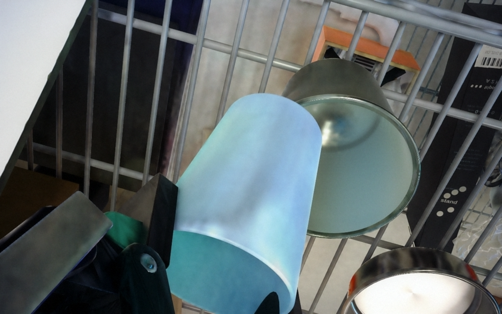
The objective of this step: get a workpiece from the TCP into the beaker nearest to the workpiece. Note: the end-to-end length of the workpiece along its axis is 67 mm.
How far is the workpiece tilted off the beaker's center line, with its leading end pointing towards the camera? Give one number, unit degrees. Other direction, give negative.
16
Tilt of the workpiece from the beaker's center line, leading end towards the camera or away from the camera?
towards
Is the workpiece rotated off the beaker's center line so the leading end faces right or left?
right
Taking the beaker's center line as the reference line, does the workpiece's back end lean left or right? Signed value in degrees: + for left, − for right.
9
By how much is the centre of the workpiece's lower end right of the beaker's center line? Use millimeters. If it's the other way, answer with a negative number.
-25.4
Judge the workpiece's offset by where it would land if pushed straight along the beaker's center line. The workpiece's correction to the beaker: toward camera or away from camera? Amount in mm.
Away from camera, 25.1 mm.
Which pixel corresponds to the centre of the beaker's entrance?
(331, 174)
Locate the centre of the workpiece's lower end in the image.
(273, 130)
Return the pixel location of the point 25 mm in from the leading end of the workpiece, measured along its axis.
(255, 177)
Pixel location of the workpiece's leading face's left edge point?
(226, 120)
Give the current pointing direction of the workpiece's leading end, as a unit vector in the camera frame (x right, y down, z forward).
[0.30, -0.72, 0.63]
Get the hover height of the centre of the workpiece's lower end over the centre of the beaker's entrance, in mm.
10.6
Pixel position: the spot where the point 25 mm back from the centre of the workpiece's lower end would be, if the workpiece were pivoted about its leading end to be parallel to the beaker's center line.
(266, 164)
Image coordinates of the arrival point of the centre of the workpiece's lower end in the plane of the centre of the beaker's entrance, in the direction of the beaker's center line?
(276, 118)
